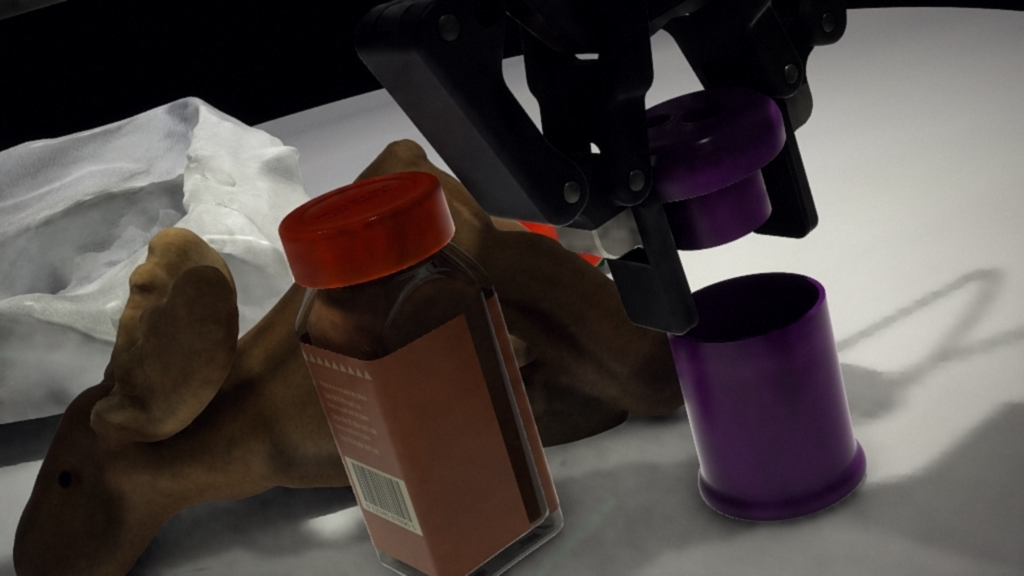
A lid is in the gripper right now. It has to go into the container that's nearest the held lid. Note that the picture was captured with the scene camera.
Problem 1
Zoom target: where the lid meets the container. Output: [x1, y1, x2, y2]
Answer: [530, 90, 950, 510]
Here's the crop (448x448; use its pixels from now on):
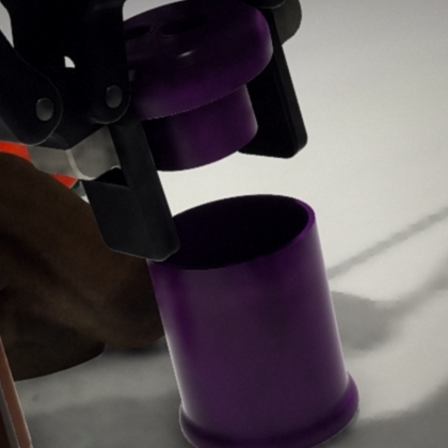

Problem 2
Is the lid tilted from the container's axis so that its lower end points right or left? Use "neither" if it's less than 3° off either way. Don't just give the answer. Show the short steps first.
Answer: Lower end at (198, 141)
30 mm back along its center line: (162, 28)
If it were straight, that would be at (170, 23)
The difference has a component of 8.9 px left
At about 4.36 px/mm, that's 8.9 / 4.36 = 2.0 mm
Its upper end leans asin(2.0 / 30) = 4° that way, so its lower end points right
So: right

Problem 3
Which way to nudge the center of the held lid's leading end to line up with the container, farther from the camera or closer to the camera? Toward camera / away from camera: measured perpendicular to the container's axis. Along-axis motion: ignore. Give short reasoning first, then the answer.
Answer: Lower end at (198, 141), container at (228, 230)
Gap along the axis ≈ 25.0 mm
Pushed straight in, it lands at (219, 234)
Its miss has a component of 2.6 px closer to the camera
Scale that way ≈ 1.59 px/mm
Offset = 2.6 / 1.59 = 1.6 mm
So: farther

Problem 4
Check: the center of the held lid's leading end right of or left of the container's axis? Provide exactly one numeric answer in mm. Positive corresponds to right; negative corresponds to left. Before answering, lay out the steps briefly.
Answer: Lower end at (198, 141), container at (228, 230)
Gap along the axis ≈ 25.0 mm
Pushed straight in, it lands at (219, 234)
Its miss has a component of 9.5 px left
Scale that way ≈ 4.09 px/mm
Offset = 9.5 / 4.09 = 2.3 mm
So: -2.3

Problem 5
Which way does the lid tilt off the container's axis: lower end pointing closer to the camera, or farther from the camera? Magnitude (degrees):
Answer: 4° farther

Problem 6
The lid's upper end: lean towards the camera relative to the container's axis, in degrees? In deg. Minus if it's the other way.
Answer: +4

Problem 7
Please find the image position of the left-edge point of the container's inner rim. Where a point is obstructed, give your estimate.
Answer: (149, 247)

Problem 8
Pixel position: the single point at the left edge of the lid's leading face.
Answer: (140, 158)

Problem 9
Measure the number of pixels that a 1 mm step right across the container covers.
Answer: 4.1

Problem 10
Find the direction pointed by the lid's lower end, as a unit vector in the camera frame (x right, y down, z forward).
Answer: [0.34, 0.86, 0.39]
